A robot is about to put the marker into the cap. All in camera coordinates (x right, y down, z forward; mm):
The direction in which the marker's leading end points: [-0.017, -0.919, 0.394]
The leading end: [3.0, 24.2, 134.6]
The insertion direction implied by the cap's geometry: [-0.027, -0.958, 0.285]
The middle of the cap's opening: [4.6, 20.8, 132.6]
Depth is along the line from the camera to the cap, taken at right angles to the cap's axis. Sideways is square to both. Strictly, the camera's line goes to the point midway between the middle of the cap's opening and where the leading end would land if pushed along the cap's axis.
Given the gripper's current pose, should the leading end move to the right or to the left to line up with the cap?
right

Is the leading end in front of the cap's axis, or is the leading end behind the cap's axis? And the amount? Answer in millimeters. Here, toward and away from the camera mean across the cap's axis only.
2.8 mm behind

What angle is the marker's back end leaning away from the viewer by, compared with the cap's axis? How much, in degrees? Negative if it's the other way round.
-7
